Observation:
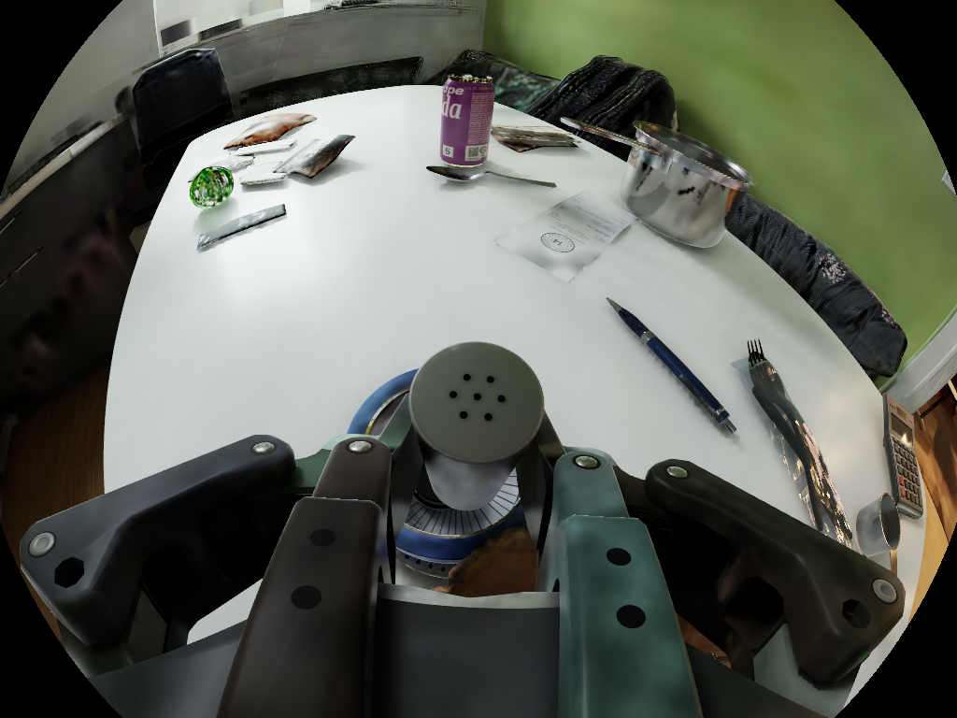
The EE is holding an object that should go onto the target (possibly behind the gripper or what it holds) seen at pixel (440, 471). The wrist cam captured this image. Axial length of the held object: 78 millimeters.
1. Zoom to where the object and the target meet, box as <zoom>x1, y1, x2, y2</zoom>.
<zoom>360, 340, 600, 580</zoom>
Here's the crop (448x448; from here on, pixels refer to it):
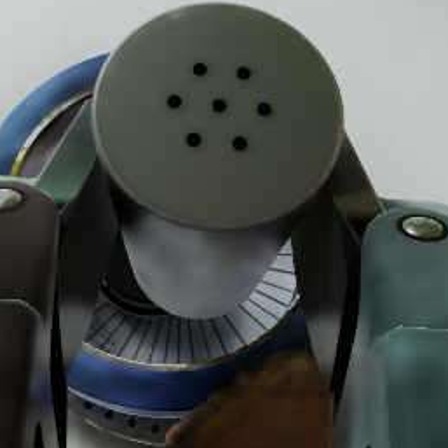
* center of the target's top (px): (151,246)
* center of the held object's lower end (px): (198,252)
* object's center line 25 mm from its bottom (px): (202,224)
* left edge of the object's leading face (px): (130,247)
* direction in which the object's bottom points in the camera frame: [-0.07, 0.53, 0.84]
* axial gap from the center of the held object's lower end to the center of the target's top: 13 mm
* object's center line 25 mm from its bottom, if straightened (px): (205,213)
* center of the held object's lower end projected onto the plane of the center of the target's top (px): (195,267)

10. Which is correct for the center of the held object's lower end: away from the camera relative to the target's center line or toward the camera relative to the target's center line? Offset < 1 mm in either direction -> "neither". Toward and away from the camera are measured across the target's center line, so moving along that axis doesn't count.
toward

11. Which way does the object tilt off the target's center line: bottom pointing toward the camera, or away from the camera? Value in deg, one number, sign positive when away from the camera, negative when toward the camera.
+5

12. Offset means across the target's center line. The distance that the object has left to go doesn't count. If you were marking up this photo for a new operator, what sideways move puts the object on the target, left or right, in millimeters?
Left, 11 mm

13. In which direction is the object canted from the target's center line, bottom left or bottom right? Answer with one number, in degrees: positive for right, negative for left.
+1
